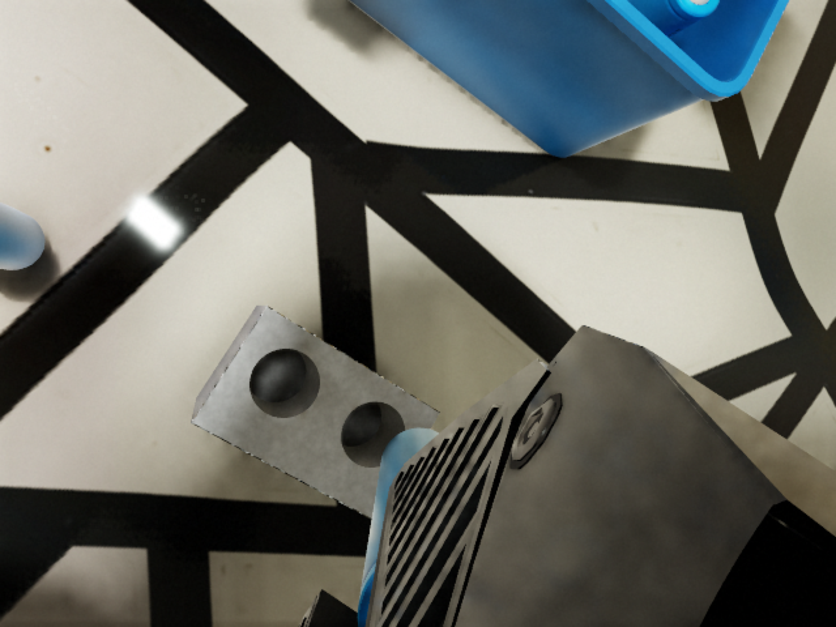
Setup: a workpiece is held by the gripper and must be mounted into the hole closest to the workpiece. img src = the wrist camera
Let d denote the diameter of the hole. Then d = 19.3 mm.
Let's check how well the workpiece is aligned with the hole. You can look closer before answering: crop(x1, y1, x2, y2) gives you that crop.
crop(290, 360, 470, 540)
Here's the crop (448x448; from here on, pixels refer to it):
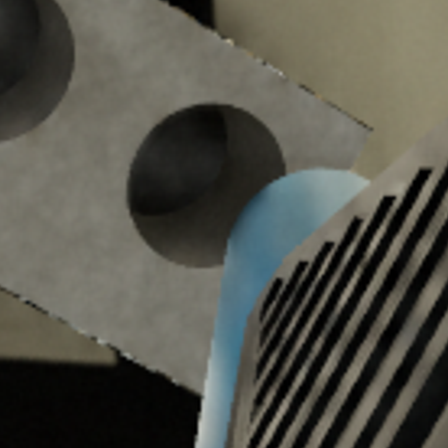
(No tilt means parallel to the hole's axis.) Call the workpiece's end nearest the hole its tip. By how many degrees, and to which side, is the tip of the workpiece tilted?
18° to the right
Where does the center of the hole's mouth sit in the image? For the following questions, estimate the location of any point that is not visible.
(208, 185)
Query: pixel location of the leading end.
(321, 261)
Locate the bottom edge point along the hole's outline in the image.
(208, 268)
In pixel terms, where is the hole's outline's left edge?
(126, 191)
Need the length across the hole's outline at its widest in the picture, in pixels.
169 px
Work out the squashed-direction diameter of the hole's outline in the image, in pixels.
155 px
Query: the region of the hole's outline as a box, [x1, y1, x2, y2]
[127, 103, 286, 267]
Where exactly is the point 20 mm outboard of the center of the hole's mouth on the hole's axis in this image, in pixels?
(255, 224)
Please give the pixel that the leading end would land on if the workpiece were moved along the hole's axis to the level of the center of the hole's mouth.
(226, 185)
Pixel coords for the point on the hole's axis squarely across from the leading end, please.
(299, 262)
